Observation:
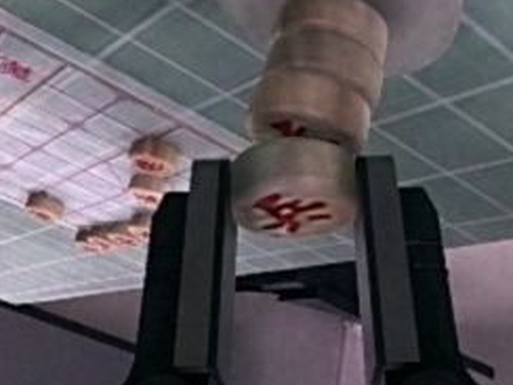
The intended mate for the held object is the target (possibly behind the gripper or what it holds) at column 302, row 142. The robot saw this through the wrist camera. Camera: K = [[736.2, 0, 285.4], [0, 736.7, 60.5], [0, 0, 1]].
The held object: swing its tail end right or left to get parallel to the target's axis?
left
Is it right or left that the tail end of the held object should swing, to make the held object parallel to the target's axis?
left
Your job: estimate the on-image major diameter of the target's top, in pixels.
122 px
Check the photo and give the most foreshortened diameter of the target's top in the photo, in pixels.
52 px
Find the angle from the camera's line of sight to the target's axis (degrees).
65 degrees
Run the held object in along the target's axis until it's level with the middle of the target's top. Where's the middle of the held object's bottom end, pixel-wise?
(301, 136)
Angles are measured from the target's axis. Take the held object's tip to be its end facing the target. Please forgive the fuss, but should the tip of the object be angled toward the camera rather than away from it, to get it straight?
Yes
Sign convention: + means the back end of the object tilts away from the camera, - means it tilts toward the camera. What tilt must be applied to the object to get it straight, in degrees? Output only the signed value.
+7
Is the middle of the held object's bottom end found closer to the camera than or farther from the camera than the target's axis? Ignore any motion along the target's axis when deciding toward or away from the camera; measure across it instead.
closer
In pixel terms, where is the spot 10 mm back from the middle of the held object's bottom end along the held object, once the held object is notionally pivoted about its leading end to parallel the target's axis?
(281, 215)
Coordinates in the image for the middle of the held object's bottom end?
(293, 167)
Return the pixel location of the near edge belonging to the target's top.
(308, 115)
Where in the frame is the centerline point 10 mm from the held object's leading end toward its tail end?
(294, 214)
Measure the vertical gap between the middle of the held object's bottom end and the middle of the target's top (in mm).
7 mm
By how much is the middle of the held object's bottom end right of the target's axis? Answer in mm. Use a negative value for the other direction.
0
